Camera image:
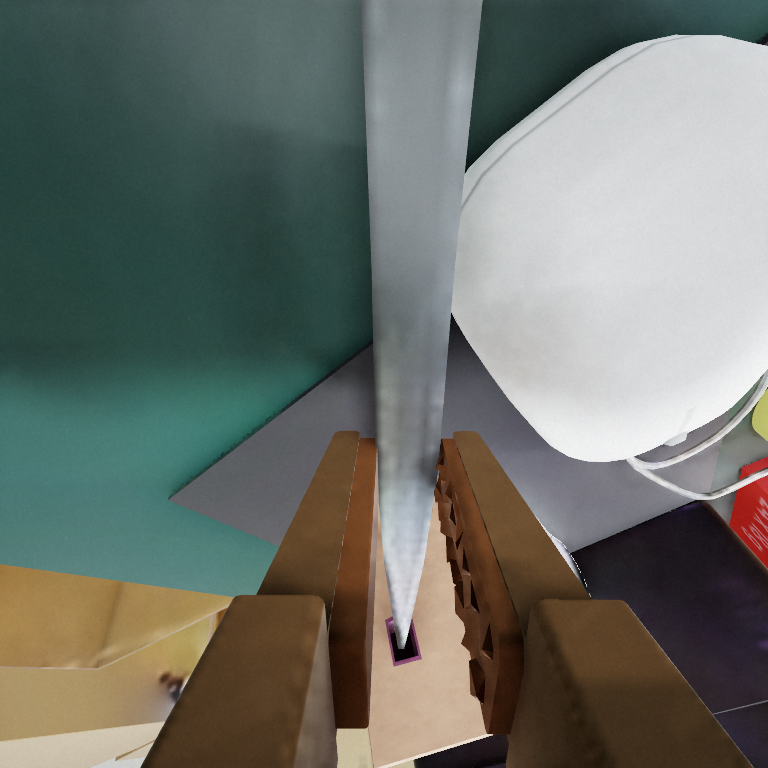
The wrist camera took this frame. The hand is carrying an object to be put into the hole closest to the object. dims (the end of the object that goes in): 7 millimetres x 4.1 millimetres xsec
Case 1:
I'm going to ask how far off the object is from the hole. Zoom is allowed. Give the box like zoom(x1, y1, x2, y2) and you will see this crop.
zoom(350, 570, 450, 670)
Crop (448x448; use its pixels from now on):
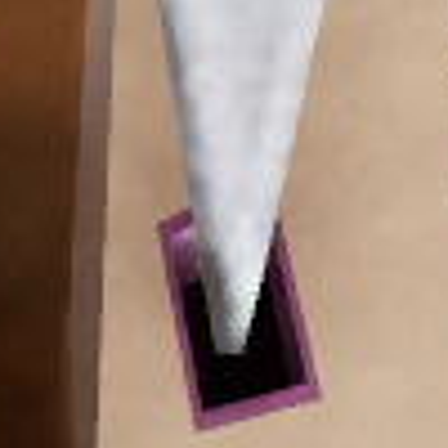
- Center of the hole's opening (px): [235, 304]
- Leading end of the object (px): [227, 287]
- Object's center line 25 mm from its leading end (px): [234, 71]
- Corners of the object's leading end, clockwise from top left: [212, 224], [240, 224], [244, 353], [213, 353]
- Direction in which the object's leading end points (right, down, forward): [0.01, 0.83, 0.56]
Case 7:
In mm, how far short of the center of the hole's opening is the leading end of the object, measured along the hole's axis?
Unclear when looking along the axis: roughly 0 to 5 mm. A side view would settle it.
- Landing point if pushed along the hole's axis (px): [227, 293]
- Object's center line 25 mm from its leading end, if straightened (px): [225, 169]
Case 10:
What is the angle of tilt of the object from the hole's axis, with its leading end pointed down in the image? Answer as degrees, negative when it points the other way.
10.7
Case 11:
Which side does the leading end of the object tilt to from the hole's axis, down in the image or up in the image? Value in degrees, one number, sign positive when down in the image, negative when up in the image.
10.7
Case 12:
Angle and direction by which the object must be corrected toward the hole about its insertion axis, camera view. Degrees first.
12.7° counterclockwise
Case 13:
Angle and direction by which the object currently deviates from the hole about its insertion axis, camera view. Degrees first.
12.7° clockwise
